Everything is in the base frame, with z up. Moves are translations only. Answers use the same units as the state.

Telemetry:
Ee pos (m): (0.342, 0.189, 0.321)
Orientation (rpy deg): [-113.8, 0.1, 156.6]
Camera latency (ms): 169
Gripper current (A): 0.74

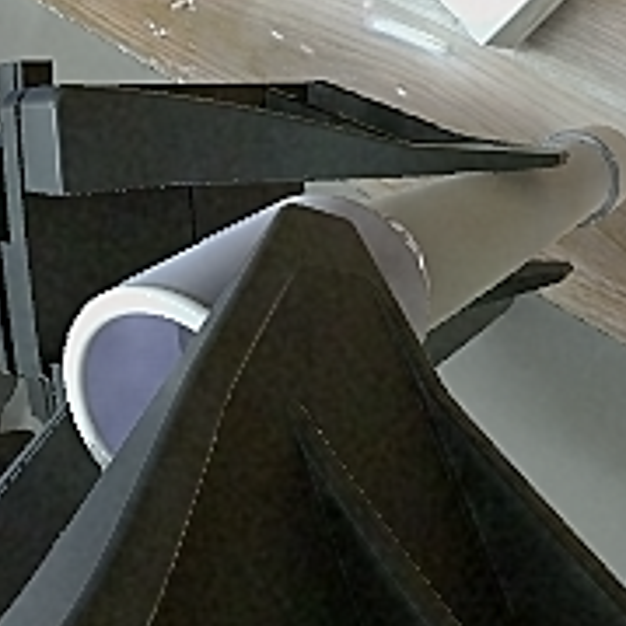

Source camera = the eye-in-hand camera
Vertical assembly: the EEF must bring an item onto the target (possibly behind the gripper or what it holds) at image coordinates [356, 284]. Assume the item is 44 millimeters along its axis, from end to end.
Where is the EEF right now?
(0.342, 0.189, 0.321)
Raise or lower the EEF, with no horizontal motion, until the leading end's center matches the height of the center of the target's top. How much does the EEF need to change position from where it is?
(0.000, 0.000, -0.008)
